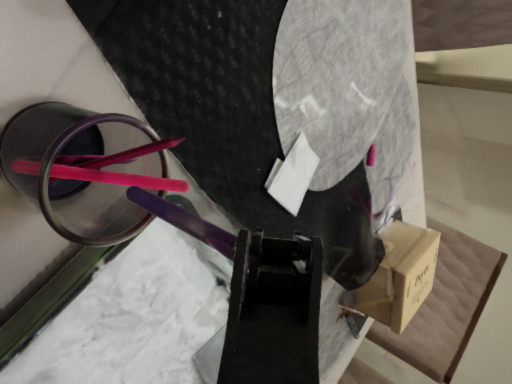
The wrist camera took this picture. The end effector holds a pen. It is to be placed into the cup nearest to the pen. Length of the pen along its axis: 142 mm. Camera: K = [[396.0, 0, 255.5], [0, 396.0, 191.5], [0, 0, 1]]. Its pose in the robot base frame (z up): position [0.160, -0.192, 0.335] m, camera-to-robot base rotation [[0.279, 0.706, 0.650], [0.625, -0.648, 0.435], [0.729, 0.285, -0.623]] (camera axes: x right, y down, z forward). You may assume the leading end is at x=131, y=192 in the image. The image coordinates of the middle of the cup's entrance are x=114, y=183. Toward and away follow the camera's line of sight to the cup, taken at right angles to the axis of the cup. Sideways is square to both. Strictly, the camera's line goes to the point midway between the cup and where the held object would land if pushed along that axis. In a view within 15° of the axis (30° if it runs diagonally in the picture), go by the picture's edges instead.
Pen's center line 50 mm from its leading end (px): x=176, y=216
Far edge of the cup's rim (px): x=157, y=206
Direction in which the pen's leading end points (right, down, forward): [-0.72, -0.28, 0.63]
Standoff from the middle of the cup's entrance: 10.7 mm
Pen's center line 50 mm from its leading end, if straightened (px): x=177, y=216
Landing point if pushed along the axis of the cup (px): x=123, y=187
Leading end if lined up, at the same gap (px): x=122, y=187
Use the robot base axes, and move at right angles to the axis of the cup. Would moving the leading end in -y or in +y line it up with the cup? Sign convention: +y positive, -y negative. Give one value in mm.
-3.3
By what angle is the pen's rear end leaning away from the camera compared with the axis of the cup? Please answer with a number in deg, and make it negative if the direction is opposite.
-1
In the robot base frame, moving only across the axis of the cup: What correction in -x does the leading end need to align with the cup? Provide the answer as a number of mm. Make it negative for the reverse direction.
+7.2
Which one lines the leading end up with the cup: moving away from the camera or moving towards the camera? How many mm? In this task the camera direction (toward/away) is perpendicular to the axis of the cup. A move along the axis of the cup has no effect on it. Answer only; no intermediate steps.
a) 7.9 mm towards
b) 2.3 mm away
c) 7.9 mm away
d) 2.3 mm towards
a
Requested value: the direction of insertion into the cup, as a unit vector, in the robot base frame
[0.00, 0.00, -1.00]
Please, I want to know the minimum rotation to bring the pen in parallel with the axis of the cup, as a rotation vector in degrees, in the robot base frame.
[0, 0, 0]
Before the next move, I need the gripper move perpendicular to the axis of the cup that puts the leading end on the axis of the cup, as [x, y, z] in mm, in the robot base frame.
[-7.2, -3.3, 0.0]
